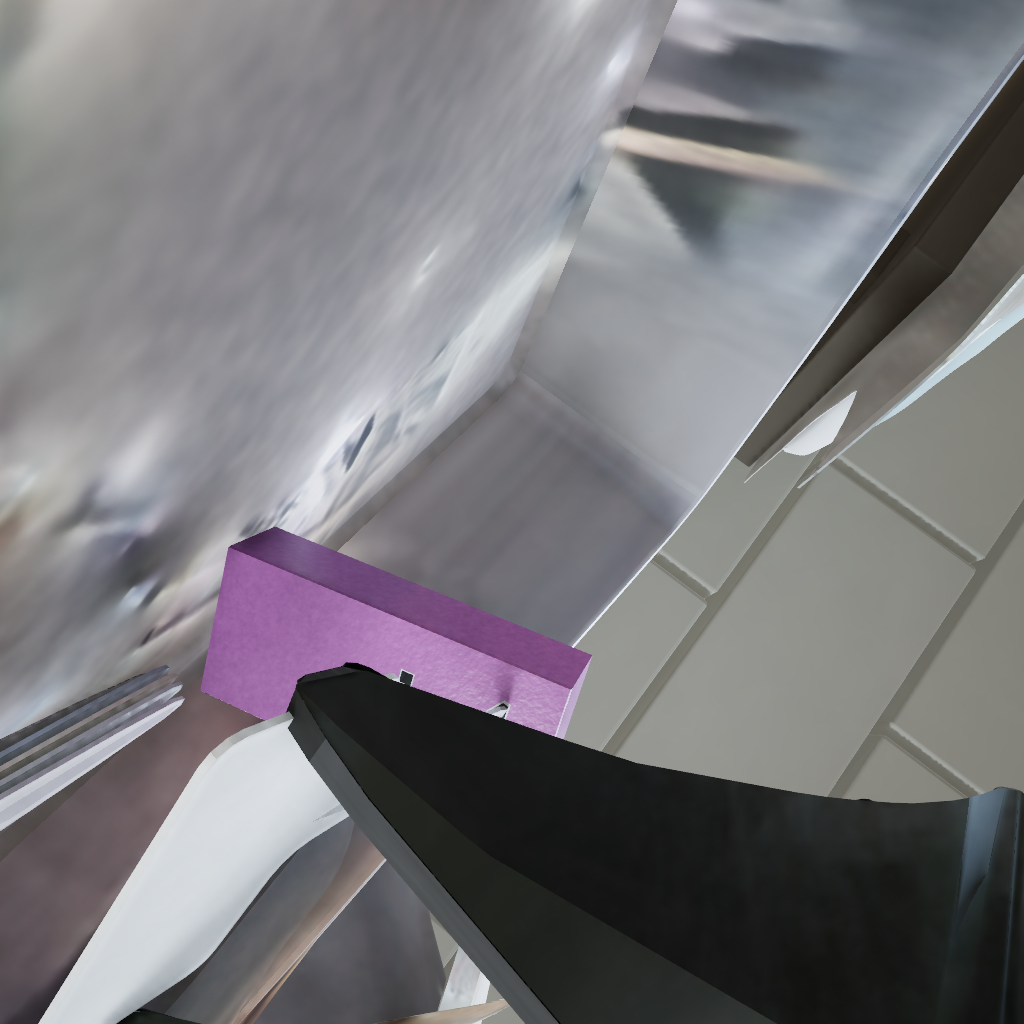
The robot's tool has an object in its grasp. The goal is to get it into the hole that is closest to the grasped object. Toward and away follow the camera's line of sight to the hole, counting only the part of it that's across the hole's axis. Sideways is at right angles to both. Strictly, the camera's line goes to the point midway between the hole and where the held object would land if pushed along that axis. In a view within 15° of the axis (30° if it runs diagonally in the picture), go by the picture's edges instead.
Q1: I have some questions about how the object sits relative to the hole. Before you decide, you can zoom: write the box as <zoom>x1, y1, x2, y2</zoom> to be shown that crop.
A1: <zoom>460, 660, 560, 760</zoom>
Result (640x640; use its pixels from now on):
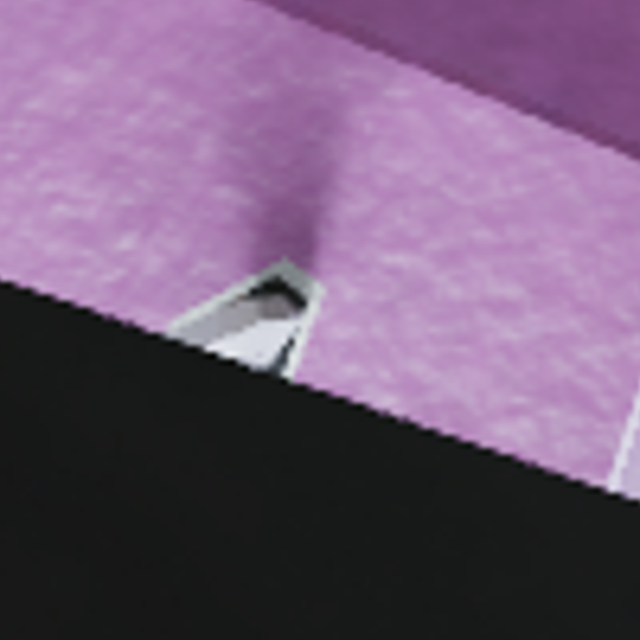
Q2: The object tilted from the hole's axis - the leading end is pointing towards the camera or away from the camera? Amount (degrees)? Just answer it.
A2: Away, 2°
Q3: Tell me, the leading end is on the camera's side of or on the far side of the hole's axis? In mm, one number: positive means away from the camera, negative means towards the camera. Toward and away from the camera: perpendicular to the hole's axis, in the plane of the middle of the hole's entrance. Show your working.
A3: Leading end at (277, 328), hole at (226, 363)
Gap along the axis ≈ 0.4 mm
Pushed straight in, it lands at (281, 323)
Its miss has a component of 65.5 px towards the camera
Scale that way ≈ 26.61 px/mm
Offset = 65.5 / 26.61 = 2.5 mm
Answer: -2.5
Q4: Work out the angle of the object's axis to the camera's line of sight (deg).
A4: 32°
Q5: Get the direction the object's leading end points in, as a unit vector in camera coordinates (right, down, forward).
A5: [0.45, -0.06, 0.89]
